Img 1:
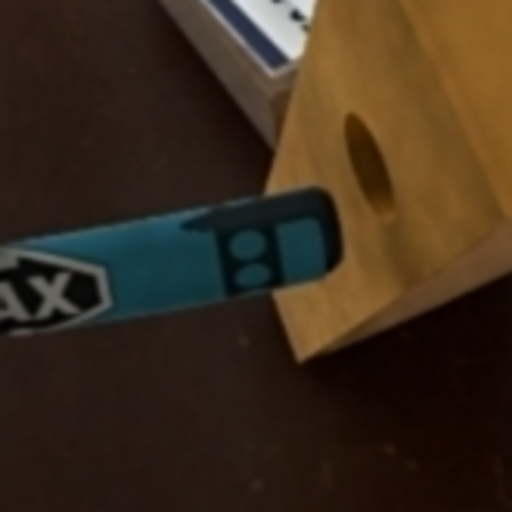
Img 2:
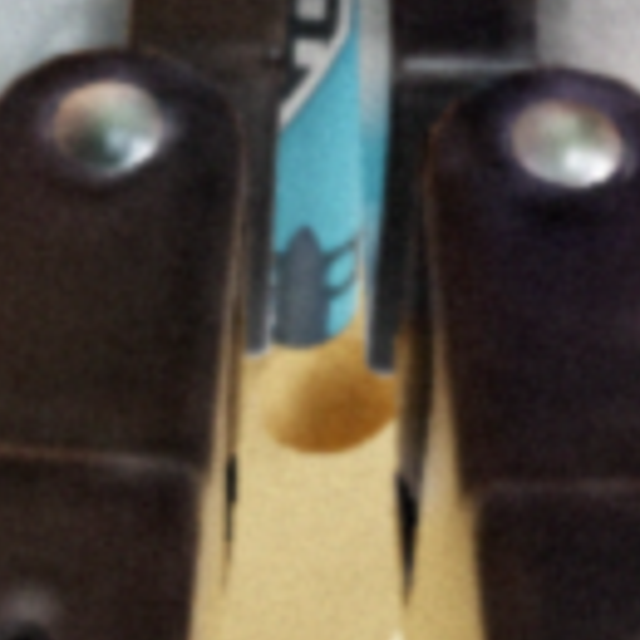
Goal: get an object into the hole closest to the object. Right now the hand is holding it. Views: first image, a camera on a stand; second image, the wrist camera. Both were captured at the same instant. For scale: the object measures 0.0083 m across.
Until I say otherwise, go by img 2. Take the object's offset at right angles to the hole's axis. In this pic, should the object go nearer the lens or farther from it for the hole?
Nearer
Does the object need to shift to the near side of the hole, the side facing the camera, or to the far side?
near
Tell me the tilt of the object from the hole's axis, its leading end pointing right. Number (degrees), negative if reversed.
-10.3
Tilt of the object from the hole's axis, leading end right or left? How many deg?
left, 10.3°
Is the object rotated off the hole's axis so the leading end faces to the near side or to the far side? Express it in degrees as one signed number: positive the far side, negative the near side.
3.1
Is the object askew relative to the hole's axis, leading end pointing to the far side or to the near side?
far side
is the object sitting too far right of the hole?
no
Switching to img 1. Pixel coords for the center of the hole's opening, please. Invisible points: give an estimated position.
(368, 167)
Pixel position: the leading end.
(340, 224)
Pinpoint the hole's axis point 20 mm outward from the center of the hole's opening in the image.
(148, 251)
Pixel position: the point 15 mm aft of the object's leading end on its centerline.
(170, 260)
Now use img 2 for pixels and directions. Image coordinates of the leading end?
(295, 318)
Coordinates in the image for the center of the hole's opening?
(327, 394)
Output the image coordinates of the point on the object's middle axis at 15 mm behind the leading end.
(304, 164)
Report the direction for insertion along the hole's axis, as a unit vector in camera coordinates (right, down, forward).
[0.18, 0.73, 0.66]
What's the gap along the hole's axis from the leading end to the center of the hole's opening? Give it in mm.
4 mm
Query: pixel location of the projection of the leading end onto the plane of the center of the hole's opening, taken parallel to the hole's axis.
(303, 354)
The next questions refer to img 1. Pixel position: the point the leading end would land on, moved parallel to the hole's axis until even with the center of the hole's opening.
(378, 209)
